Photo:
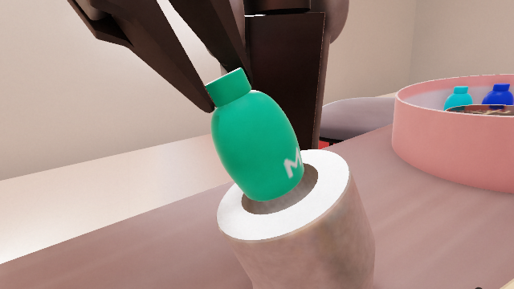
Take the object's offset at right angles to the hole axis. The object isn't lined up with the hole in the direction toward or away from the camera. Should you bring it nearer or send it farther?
Nearer
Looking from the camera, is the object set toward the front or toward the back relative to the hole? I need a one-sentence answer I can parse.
It is set toward the back.
